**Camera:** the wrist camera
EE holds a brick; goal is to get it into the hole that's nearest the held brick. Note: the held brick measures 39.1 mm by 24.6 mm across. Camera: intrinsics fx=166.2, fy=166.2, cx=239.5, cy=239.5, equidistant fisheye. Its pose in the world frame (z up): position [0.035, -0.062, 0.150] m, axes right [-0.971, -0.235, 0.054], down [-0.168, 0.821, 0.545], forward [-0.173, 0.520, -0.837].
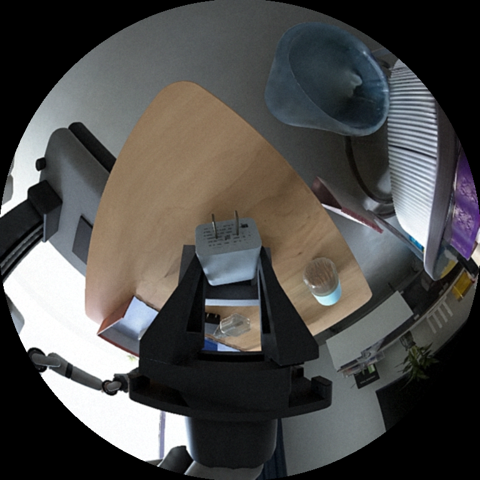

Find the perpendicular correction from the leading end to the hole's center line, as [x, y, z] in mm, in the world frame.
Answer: [-3.3, -0.7, -0.3]

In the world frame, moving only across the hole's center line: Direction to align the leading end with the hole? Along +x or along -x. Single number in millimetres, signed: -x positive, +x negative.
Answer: 3.3

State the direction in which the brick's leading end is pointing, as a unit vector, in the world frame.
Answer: [-0.24, 0.90, -0.36]

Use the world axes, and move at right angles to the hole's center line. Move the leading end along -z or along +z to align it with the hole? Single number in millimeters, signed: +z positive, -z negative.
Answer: -0.3

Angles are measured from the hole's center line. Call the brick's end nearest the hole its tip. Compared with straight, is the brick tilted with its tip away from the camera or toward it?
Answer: It's tilted with its tip toward the camera.

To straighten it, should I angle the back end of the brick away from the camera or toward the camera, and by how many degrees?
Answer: Toward the camera, 5 degrees

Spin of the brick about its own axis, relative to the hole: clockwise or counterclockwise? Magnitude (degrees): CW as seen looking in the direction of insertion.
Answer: 10 deg counterclockwise

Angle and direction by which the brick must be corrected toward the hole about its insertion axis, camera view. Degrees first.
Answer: 10° clockwise

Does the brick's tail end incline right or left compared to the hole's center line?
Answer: left

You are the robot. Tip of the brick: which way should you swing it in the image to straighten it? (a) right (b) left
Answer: b
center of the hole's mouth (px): (234, 271)
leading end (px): (230, 269)
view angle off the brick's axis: 26 deg
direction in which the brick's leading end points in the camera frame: [0.00, 0.58, 0.81]

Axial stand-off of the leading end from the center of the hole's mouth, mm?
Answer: Unclear from this far: probably 0 to 15 mm. A closer look would settle it.
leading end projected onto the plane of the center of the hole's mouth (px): (230, 271)
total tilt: 7 deg
